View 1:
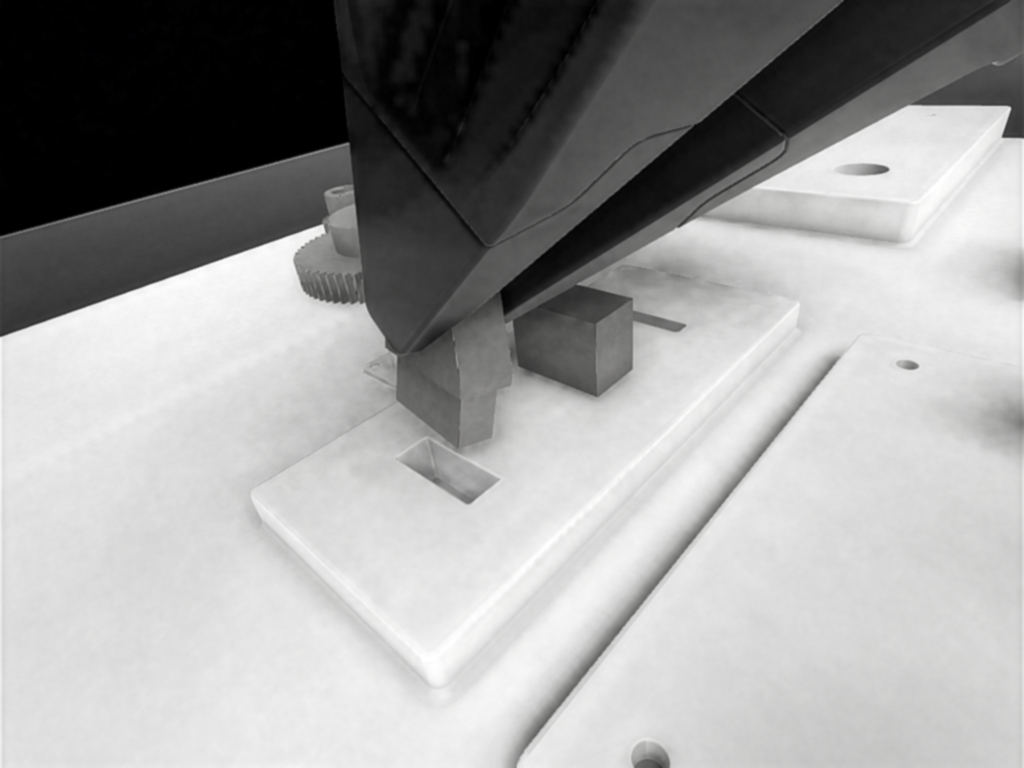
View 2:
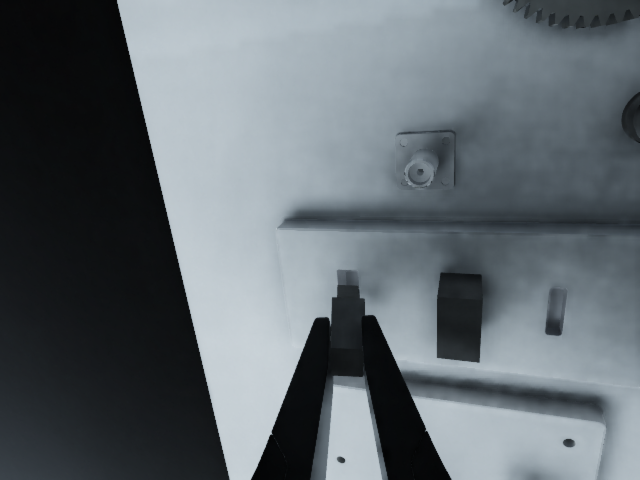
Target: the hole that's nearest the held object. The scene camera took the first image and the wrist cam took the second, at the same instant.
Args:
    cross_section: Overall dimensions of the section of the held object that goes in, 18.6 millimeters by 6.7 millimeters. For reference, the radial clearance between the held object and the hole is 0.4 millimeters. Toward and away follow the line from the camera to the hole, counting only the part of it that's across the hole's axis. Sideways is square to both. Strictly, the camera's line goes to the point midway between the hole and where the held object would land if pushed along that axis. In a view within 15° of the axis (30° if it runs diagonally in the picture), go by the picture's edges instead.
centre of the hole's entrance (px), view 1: (445, 467)
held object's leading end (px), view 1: (442, 417)
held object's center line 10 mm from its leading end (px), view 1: (445, 362)
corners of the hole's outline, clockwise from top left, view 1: (394, 457), (426, 435), (501, 478), (468, 504)
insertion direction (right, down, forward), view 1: [0.11, 0.83, 0.54]
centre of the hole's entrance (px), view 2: (349, 295)
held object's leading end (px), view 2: (346, 309)
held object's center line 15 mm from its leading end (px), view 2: (346, 338)
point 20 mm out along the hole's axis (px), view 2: (333, 326)
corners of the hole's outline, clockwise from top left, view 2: (336, 269), (358, 270), (361, 320), (341, 318)
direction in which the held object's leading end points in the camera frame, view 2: [0.05, -0.43, 0.90]
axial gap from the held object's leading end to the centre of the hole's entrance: 9.6 mm
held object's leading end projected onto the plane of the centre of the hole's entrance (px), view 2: (353, 295)
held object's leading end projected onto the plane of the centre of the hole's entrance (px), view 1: (451, 462)
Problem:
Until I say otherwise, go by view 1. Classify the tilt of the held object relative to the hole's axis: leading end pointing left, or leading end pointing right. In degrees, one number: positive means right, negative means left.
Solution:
-14
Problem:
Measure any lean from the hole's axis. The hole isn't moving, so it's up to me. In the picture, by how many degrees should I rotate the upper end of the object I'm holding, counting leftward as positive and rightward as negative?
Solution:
14°
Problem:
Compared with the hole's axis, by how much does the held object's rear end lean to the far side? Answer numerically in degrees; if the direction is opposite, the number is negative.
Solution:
+5
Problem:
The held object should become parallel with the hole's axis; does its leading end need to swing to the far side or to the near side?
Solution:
far side
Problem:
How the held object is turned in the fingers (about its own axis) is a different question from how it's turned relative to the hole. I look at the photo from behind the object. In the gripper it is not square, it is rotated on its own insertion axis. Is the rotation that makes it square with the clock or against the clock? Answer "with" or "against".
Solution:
against
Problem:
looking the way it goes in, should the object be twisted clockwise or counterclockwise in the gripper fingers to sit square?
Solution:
counterclockwise
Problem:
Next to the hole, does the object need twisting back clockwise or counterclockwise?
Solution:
counterclockwise
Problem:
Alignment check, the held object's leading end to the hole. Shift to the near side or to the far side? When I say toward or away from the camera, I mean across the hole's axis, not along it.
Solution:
near side
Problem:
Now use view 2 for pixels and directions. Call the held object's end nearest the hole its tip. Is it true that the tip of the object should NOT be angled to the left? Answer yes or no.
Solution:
yes
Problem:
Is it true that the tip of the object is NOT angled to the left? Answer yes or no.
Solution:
no
